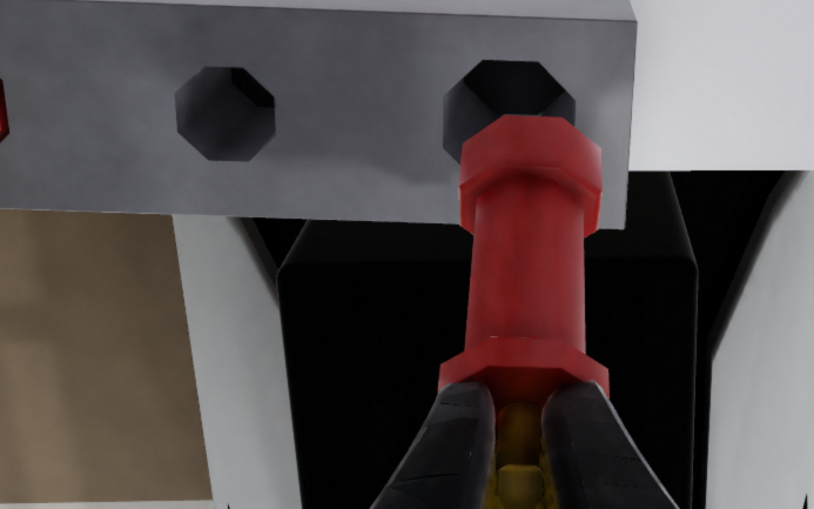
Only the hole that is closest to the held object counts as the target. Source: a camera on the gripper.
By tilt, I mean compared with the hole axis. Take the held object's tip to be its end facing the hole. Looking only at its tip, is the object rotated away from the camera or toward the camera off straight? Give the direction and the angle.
Toward the camera, 25.8°
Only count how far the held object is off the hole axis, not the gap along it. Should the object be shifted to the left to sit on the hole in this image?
Yes
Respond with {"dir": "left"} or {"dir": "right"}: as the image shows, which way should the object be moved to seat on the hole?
{"dir": "left"}
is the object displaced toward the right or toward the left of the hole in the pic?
toward the right
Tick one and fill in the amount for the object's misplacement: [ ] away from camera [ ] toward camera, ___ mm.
Toward camera, 2.9 mm
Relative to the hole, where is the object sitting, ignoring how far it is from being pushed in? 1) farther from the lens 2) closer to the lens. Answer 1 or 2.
2
